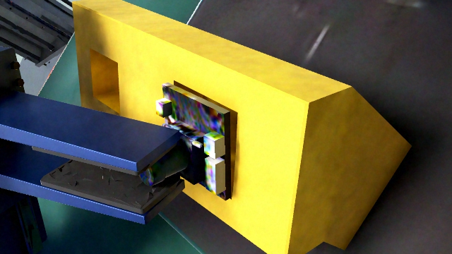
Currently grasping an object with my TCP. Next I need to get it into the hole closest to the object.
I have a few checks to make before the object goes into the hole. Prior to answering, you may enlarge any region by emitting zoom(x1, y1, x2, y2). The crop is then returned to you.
zoom(120, 0, 340, 220)
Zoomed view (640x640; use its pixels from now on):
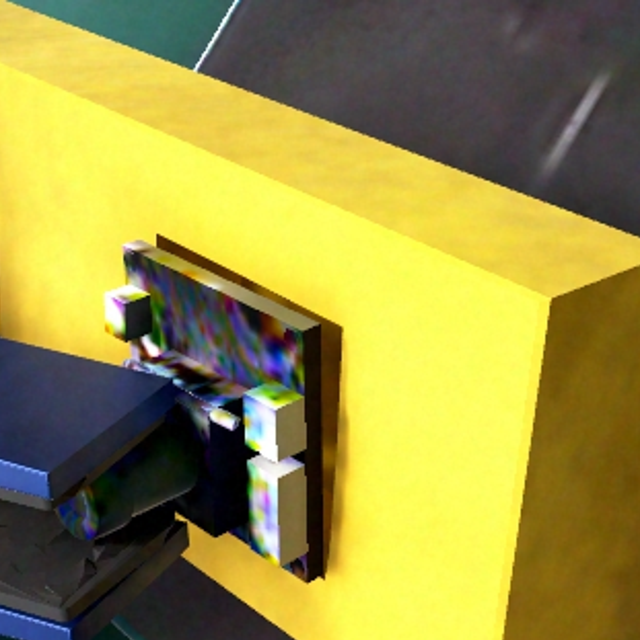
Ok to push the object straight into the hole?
No. Swing the object's tail end 2° up in the image and 2° toward the camera, pivoting on its leading end. Twist it 2° clockwise, as seen from its tail end. Shift the object 0.5 mm down in the image. Then slide it straight in.
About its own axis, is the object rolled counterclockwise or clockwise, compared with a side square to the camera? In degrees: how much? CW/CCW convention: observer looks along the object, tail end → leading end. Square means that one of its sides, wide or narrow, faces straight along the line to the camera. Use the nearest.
35° clockwise
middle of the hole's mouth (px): (240, 404)
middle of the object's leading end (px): (229, 403)
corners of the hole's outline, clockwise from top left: (156, 232), (345, 328), (327, 582), (155, 465)
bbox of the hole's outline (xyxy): [155, 232, 345, 582]
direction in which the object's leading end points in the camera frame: [0.74, -0.32, 0.59]
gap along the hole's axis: 1.7 mm
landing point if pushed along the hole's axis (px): (239, 400)
